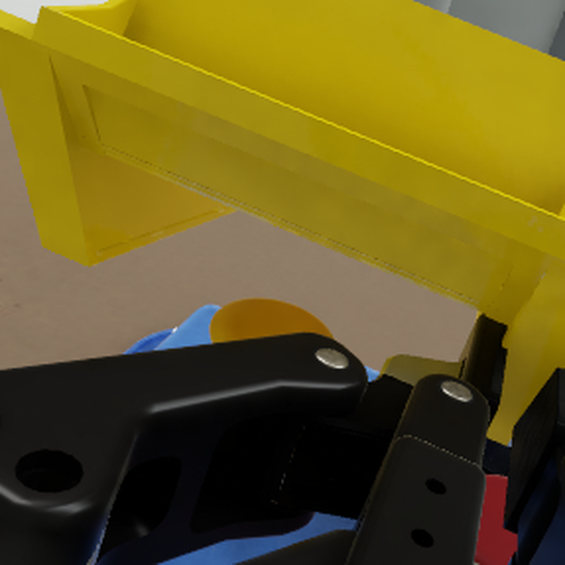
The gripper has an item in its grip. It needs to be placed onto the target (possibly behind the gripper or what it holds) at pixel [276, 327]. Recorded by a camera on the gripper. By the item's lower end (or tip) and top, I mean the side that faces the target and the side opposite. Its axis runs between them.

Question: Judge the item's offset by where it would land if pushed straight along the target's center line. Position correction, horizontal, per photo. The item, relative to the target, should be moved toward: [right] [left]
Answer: Left
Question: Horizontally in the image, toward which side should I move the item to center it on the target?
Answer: The left.
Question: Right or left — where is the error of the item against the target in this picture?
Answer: Right
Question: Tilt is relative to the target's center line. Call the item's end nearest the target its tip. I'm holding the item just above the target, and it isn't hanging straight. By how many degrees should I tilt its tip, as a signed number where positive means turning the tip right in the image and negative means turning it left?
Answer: 3.7°
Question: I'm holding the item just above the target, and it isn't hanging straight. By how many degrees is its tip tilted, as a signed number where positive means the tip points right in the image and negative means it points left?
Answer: -3.7°
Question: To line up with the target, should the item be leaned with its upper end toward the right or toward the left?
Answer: Its upper end should be leaned toward the left.
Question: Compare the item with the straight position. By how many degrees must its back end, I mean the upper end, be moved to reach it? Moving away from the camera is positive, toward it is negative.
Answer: -11.9°
